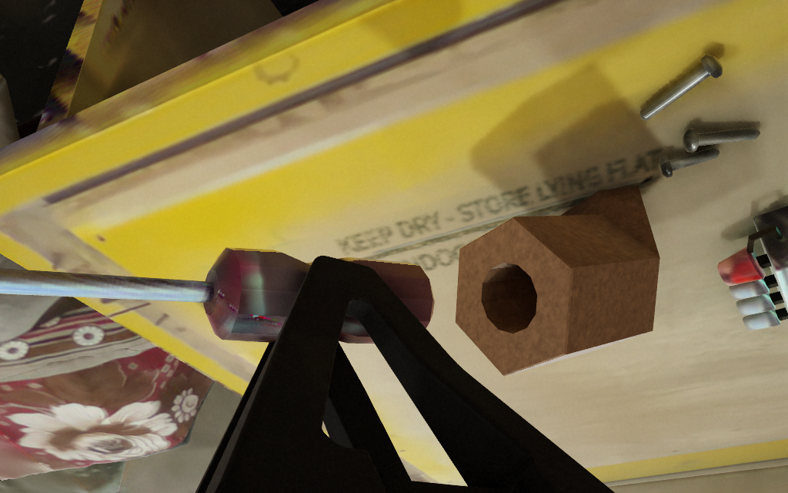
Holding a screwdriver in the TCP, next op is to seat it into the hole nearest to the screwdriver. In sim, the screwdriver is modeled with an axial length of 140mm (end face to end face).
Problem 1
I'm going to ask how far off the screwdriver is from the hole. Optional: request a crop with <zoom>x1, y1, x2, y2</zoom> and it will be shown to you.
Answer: <zoom>130, 23, 600, 493</zoom>
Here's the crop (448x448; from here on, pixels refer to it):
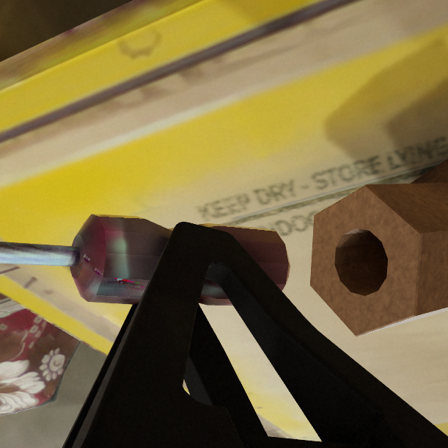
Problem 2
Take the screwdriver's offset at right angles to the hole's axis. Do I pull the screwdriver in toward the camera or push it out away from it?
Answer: Push it out away from the camera, 2 mm.
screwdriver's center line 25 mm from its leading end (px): x=197, y=263
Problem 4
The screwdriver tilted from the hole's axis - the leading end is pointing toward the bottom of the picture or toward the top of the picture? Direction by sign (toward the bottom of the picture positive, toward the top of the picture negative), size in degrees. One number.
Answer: 9
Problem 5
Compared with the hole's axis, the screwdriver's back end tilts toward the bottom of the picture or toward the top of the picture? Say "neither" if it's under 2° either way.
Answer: up
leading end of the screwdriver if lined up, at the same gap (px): x=273, y=275
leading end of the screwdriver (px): x=276, y=267
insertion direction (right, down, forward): [0.75, -0.04, 0.66]
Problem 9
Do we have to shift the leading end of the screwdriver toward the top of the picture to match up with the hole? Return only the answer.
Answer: no
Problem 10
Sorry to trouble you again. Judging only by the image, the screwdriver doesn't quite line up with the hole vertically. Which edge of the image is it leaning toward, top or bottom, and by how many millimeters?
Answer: Top, 2 mm
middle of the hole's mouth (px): x=360, y=262
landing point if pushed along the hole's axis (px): x=363, y=255
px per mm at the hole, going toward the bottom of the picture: 3.2
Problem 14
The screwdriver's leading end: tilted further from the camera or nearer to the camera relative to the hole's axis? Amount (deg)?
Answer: 6° nearer
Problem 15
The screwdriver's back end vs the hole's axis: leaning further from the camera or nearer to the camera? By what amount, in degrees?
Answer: 6° further
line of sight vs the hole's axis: 39°
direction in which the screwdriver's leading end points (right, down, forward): [0.82, 0.09, 0.56]
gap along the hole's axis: 38 mm
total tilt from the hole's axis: 11°
